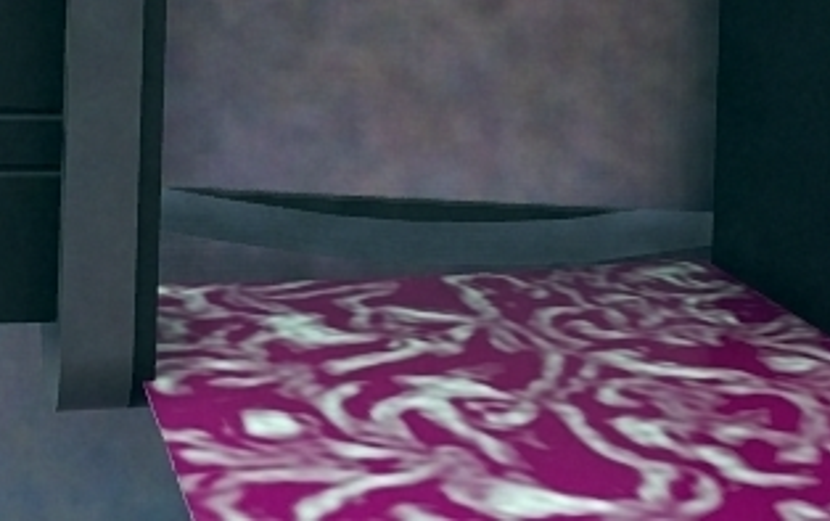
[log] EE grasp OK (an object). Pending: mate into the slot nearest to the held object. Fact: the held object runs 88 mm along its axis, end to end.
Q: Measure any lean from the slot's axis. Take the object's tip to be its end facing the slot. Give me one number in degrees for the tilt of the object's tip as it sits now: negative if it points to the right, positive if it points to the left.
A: +15.0°
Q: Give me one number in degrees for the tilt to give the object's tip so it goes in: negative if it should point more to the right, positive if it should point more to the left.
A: -15.0°
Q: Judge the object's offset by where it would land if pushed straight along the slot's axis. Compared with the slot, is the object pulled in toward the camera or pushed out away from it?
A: Pushed out
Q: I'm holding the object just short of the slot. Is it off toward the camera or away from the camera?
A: It's off away from the camera.
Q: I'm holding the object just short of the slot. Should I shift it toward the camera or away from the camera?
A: I should shift it toward the camera.
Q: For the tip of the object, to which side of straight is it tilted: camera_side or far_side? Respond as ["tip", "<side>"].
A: ["tip", "camera_side"]
